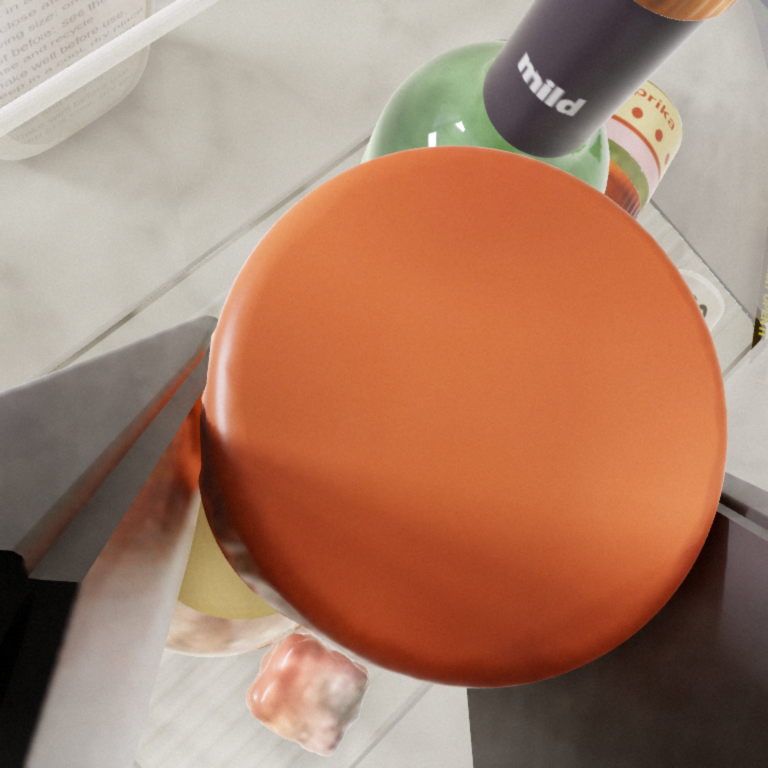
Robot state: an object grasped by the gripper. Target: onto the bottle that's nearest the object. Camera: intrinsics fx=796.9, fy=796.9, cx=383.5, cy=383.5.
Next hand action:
Shift the object 0.0074 m left and 0.0024 m toward the bottom of the picture. Then push it straight on.

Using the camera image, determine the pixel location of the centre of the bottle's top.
(246, 503)

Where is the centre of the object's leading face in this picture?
(377, 456)

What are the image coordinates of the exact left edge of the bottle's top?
(129, 502)

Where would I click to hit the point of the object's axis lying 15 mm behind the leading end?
(445, 419)

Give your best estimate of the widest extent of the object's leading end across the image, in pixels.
353

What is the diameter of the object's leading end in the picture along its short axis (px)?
340

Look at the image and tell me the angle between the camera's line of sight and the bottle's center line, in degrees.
4

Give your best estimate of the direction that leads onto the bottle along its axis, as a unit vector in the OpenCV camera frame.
[-0.22, 0.18, 0.96]

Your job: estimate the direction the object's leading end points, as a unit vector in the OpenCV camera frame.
[-0.23, 0.20, 0.95]

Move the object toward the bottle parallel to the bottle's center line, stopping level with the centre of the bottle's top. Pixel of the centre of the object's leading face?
(327, 478)

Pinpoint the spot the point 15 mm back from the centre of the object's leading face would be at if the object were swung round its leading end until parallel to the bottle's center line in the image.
(442, 427)

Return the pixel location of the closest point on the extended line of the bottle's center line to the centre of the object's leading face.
(266, 490)

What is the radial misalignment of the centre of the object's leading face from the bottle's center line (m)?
0.0077
